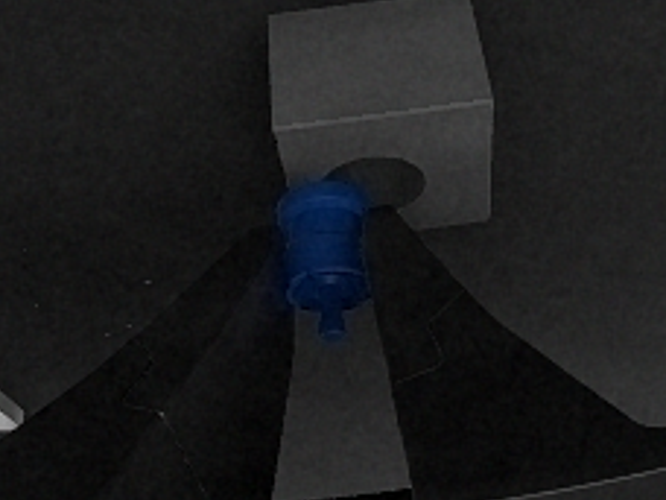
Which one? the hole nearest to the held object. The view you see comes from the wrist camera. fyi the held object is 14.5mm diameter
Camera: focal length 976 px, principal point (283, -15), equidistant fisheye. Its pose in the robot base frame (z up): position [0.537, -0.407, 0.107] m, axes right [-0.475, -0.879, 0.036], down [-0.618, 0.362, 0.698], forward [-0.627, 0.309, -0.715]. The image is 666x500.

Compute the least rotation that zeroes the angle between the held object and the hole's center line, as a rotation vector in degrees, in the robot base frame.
[0, -1, 0]

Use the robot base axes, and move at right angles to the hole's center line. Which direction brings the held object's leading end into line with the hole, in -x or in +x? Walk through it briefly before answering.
Move right ≈ 7.5 mm, along [-0.38, -0.92, 0.00]
Move away from the camera ≈ 1.7 mm, along [-0.92, 0.38, 0.00]
x: 7.5 × -0.38 + 1.7 × -0.92 = -4.4 mm
=> -x

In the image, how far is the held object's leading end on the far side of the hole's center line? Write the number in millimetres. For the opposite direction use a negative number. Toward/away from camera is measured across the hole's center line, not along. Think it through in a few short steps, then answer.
Leading end at (324, 205), hole at (372, 187)
Gap along the axis ≈ 3.6 mm
Pushed straight in, it lands at (323, 186)
Its miss has a component of 6.2 px towards the camera
Scale that way ≈ 3.56 px/mm
Offset = 6.2 / 3.56 = 1.7 mm
=> -1.7

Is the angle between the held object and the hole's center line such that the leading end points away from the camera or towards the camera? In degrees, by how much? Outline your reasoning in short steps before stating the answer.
Leading end at (324, 205)
20 mm back along its center line: (332, 323)
If it were straight, that would be at (333, 323)
The difference has a component of 0.9 px towards the camera
At about 3.04 px/mm, that's 0.9 / 3.04 = 0.3 mm
Its back end leans asin(0.3 / 20) = 1° that way, so its leading end points away from the camera
=> 1° away

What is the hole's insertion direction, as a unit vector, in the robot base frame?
[0.00, 0.00, -1.00]
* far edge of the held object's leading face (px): (327, 230)
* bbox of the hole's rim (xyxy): [318, 156, 425, 216]
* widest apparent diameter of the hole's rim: 107 px
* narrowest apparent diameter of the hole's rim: 58 px
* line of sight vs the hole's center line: 57°
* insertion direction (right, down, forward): [-0.04, -0.70, 0.72]
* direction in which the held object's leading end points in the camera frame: [-0.03, -0.69, 0.73]
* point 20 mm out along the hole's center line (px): (384, 301)
